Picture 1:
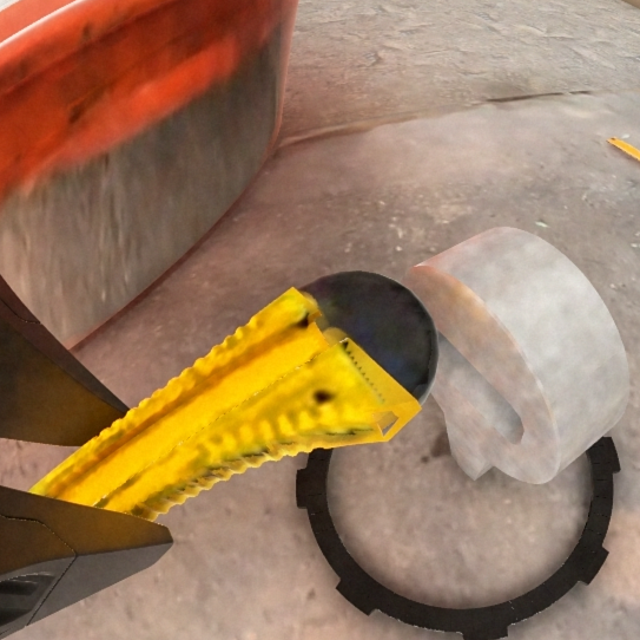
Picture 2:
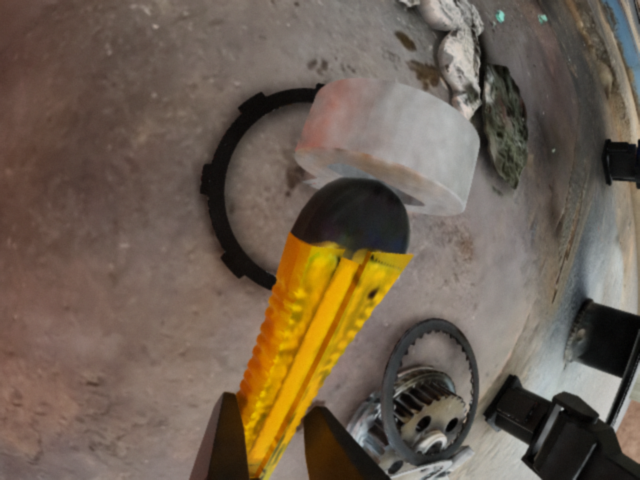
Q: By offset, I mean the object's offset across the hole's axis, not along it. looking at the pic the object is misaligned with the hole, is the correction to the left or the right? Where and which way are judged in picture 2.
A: to the left
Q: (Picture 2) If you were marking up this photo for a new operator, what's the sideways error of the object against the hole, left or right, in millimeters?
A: Right, 1 mm
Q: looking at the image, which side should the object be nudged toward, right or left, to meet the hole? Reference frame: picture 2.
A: left
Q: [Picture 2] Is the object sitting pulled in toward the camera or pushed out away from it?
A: Pulled in toward the camera, 25 mm.
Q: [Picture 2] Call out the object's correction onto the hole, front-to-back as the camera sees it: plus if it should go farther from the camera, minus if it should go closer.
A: +25 mm
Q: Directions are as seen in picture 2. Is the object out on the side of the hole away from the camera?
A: No
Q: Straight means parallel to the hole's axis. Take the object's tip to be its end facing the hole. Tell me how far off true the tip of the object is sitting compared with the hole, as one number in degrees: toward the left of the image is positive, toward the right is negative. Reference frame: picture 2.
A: -6°
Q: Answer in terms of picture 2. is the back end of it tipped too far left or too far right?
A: left
